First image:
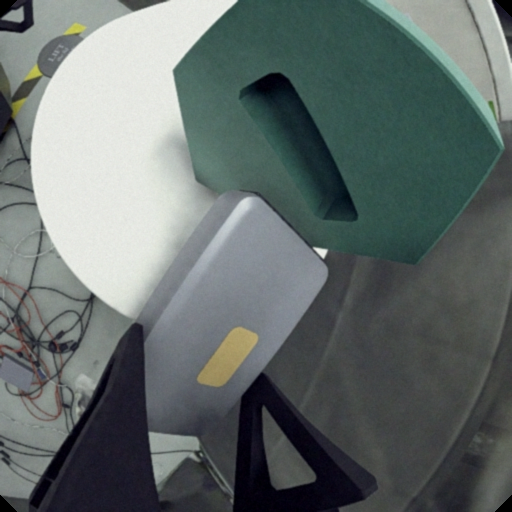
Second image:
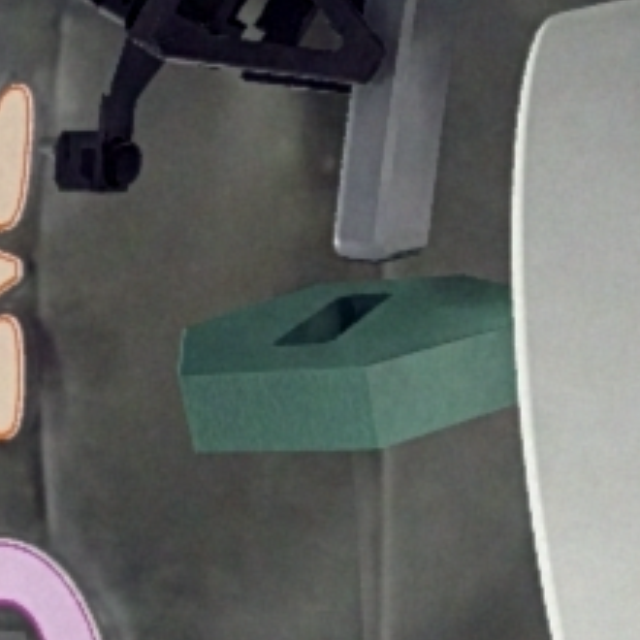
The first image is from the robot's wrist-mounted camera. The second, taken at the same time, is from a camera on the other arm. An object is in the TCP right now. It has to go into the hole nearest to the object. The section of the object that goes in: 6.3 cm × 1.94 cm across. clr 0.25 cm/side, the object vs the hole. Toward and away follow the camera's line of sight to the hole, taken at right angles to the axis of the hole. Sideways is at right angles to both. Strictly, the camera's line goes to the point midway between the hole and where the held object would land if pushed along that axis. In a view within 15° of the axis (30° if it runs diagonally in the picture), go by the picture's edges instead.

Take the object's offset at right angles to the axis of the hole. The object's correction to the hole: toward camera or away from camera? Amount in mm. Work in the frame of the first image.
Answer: Toward camera, 24.0 mm.
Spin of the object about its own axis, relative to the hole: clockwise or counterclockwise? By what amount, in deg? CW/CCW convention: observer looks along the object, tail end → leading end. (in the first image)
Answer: counterclockwise, 1°
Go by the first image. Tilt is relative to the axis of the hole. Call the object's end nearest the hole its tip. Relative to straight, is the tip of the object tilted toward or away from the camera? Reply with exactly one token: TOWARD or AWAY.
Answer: TOWARD
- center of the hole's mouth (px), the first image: (304, 158)
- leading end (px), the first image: (288, 229)
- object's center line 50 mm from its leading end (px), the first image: (222, 324)
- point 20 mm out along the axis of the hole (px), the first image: (277, 192)
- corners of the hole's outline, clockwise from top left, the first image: (234, 93), (281, 67), (361, 222), (316, 219)
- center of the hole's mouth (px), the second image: (336, 317)
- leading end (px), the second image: (382, 257)
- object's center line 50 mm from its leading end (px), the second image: (397, 126)
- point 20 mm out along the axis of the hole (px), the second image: (328, 264)
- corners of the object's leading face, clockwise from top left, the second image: (339, 260), (386, 250), (420, 254), (378, 264)
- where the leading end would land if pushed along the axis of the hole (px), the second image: (387, 298)
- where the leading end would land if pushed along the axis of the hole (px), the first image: (306, 203)
